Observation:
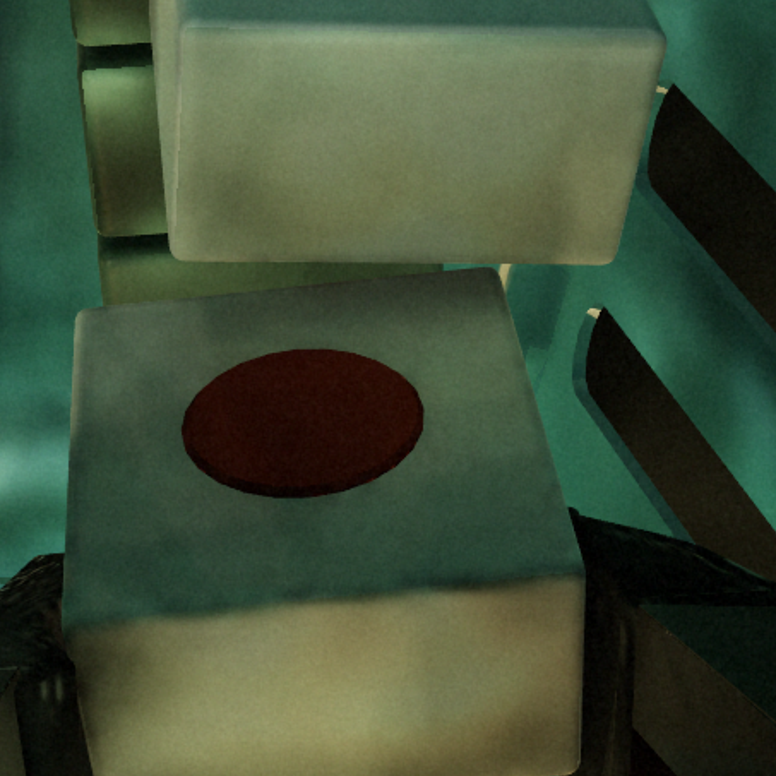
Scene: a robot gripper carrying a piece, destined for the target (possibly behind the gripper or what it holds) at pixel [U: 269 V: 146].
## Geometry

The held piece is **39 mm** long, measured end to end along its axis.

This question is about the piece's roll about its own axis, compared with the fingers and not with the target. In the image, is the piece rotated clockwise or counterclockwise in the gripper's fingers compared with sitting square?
counterclockwise

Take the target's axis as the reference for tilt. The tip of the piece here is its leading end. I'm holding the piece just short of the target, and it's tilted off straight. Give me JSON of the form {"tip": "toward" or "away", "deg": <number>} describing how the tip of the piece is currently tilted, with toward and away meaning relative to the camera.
{"tip": "away", "deg": 4}

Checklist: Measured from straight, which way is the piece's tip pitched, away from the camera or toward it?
The tip is pitched 4° away from the camera.

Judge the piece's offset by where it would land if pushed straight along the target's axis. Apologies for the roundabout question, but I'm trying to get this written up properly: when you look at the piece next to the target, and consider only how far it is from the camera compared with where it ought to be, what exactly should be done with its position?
Move it closer to the camera

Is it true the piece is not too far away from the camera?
No

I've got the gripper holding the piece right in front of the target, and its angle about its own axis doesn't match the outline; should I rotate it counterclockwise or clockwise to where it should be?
Rotate it 3° clockwise.

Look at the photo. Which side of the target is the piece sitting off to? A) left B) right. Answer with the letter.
A
